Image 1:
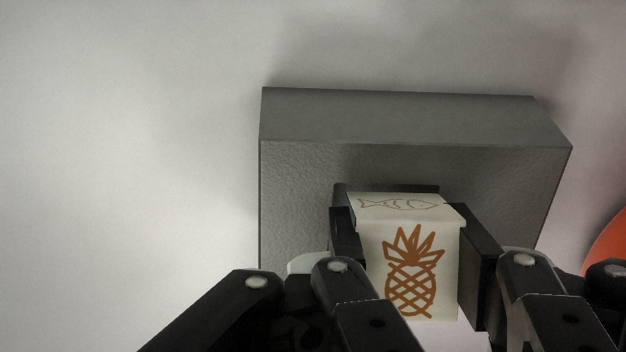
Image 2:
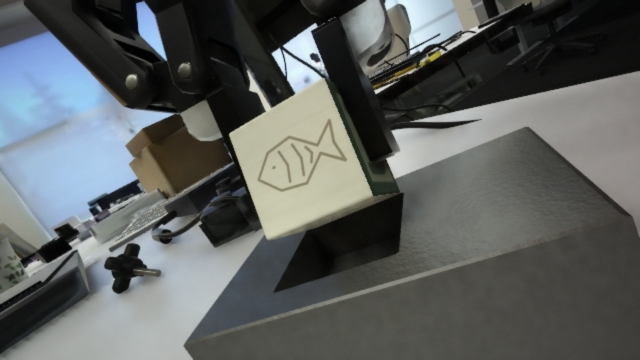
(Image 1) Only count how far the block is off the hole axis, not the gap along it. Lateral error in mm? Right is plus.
1.9 mm
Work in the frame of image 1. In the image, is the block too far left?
No
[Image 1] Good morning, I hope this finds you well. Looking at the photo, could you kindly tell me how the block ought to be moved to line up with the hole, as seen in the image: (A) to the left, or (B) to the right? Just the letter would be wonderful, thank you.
A
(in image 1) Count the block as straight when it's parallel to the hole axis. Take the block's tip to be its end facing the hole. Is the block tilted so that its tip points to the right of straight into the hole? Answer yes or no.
no
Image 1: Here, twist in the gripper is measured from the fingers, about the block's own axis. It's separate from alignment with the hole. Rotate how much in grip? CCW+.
+2°
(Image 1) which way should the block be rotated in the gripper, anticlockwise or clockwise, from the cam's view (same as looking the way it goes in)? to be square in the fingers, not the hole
anticlockwise
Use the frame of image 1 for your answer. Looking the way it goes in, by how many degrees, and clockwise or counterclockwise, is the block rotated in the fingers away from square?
It's rotated 2° clockwise away from square.
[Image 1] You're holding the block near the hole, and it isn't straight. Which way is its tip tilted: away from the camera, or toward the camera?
away
